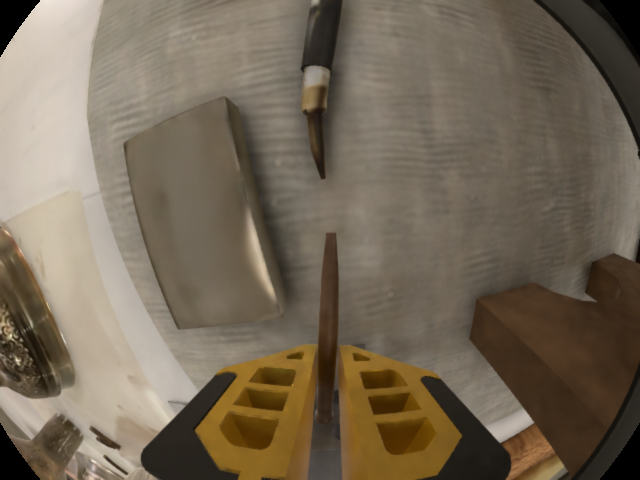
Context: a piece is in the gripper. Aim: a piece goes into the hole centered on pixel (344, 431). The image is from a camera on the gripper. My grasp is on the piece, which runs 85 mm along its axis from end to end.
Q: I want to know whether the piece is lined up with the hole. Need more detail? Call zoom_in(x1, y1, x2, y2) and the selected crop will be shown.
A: zoom_in(260, 360, 370, 470)
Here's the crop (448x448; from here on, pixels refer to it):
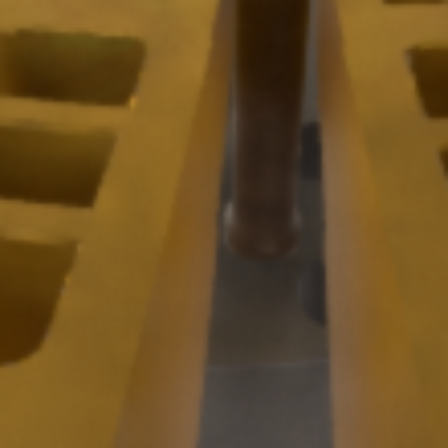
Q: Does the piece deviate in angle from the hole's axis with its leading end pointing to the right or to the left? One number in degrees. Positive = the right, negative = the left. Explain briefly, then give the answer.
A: Leading end at [262, 237]
30 mm back along its center line: [269, 61]
If it were straight, that would be at [249, 59]
The difference has a component of 20.3 px to the right
At about 10.78 px/mm, that's 20.3 / 10.78 = 1.9 mm
Its rear end leans asin(1.9 / 30) = 4° that way, so its leading end points to the left
Answer: -4
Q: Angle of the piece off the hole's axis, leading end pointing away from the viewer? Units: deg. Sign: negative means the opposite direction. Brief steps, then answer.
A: If it were straight, the piece would be seen about 35° from end-on
It's seen about 35° from end-on
Its rear end leans 35 - 35 = 0°
Answer: 0
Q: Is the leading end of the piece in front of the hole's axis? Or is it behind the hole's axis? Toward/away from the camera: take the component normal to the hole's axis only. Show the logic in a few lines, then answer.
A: Leading end at [262, 237], hole at [344, 289]
Gap along the axis ≈ 5.8 mm
Pushed straight in, it lands at [264, 263]
Its miss has a component of 28.8 px away from the viewer
Scale that way ≈ 6.84 px/mm
Offset = 28.8 / 6.84 = 4.2 mm
Answer: behind
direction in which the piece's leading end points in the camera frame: [-0.01, 0.96, 0.26]
